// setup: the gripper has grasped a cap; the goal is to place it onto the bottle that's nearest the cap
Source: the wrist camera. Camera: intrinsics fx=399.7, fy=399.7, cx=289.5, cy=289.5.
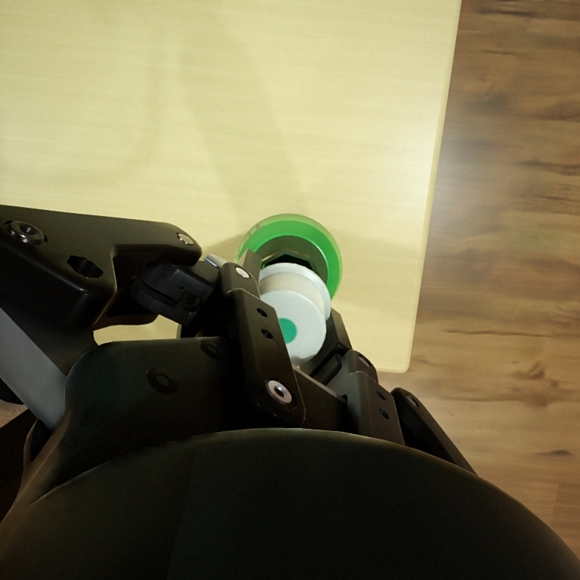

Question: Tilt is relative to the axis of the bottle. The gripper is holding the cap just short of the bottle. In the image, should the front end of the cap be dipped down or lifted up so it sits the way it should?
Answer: down

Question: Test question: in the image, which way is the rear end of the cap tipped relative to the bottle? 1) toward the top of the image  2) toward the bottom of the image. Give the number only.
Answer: 2

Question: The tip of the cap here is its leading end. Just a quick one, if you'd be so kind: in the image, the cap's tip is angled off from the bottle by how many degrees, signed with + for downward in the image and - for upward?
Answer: -11°

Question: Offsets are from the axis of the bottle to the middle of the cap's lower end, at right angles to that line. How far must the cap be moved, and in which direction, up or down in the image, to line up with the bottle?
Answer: 7 mm up

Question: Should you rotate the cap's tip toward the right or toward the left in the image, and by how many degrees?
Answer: Toward the left, 2°

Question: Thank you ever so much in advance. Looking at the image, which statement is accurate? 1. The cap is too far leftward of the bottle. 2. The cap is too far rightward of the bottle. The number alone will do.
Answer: 1

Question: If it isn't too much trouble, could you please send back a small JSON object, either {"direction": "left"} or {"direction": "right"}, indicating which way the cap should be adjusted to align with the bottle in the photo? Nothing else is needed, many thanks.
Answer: {"direction": "right"}

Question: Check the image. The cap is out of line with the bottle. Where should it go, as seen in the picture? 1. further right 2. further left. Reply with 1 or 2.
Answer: 1
